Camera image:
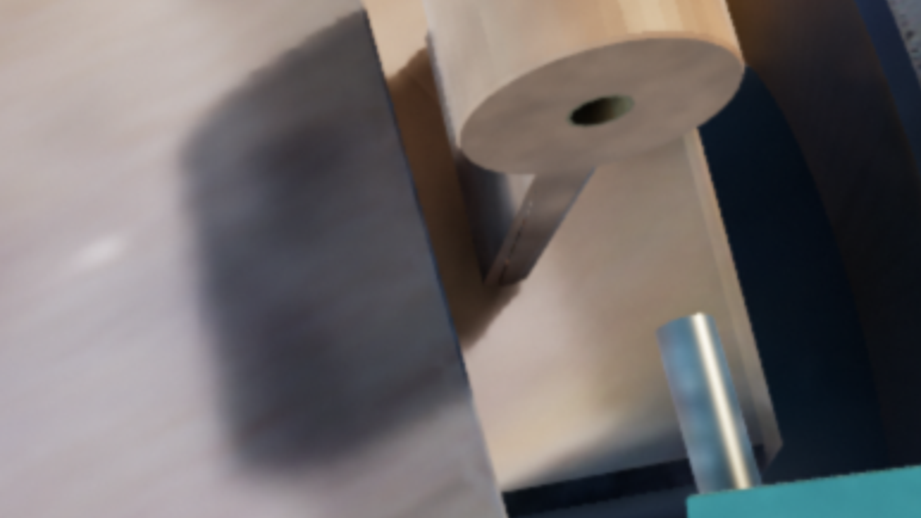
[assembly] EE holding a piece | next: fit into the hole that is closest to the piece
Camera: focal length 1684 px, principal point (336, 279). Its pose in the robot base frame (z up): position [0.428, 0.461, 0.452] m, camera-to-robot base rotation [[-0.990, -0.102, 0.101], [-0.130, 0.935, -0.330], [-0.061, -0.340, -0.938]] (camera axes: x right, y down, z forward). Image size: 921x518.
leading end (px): (684, 325)
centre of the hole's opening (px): (600, 111)
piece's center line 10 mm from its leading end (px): (711, 420)
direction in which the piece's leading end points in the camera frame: [-0.19, -0.92, 0.34]
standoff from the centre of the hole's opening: 28 mm
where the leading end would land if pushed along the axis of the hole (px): (616, 82)
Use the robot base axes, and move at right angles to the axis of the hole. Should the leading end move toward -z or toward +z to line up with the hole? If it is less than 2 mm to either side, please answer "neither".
-z
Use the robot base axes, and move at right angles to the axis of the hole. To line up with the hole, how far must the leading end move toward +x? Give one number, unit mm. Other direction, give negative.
1
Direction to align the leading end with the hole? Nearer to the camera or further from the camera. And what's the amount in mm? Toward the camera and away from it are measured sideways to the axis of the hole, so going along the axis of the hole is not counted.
6 mm further
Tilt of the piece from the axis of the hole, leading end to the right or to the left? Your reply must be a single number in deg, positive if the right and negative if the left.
0
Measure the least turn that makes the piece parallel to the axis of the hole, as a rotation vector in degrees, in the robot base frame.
[0, 0, 0]
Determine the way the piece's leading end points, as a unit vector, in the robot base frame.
[0.32, -0.95, 0.00]
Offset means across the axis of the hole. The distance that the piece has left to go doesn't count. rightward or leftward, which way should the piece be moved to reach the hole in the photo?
leftward
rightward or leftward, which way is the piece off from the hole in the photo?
rightward
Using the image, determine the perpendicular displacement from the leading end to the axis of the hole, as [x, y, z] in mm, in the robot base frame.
[1.1, 0.4, -6.5]
